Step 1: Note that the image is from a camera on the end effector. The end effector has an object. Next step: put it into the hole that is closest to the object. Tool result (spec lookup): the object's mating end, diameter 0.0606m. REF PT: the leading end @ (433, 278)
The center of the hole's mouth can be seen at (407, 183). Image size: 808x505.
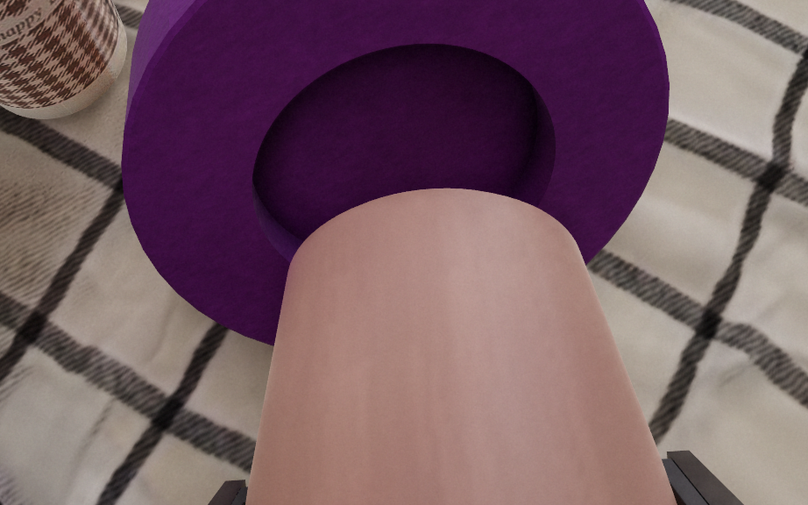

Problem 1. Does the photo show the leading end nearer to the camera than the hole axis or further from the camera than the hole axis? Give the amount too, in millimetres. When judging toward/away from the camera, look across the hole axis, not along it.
14.0 mm further
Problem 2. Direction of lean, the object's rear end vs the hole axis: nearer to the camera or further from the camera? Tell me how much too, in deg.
6° further
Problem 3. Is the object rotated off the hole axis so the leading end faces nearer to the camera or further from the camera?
nearer
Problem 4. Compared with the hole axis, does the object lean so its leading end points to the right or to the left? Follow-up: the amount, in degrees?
11° right
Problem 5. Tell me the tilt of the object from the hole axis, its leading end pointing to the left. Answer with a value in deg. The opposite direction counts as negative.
-11
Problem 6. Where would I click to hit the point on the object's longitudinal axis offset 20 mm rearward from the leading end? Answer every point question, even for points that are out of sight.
(441, 366)
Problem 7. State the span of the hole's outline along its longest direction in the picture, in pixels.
310
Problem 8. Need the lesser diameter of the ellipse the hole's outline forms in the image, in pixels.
237
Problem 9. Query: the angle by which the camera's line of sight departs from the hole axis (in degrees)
41
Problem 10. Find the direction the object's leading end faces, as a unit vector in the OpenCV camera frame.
[-0.03, -0.78, 0.63]
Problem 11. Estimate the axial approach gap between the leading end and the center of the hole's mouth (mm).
14.3
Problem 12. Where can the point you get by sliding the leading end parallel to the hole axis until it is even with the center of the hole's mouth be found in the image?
(417, 231)
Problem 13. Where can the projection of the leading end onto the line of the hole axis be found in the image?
(423, 229)
